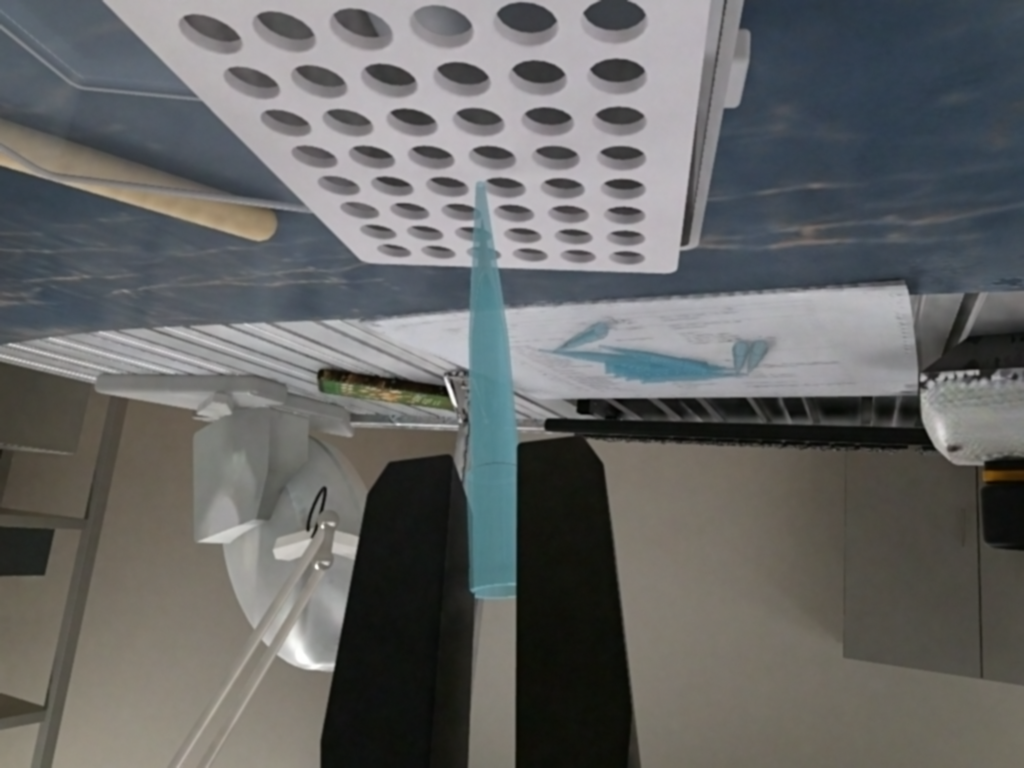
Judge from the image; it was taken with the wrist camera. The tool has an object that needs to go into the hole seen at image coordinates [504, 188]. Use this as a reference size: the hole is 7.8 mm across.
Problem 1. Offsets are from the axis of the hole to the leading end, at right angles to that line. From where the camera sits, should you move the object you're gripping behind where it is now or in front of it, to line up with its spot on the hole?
Behind
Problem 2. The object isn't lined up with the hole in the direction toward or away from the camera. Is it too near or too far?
Too near
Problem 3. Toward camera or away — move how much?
4.3 mm away from the camera.
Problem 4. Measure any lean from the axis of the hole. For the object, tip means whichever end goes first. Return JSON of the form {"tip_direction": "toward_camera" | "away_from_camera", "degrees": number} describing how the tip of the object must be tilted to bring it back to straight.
{"tip_direction": "toward_camera", "degrees": 16}
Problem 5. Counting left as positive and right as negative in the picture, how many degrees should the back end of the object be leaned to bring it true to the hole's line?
8°
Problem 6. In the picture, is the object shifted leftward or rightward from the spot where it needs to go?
It's shifted leftward.
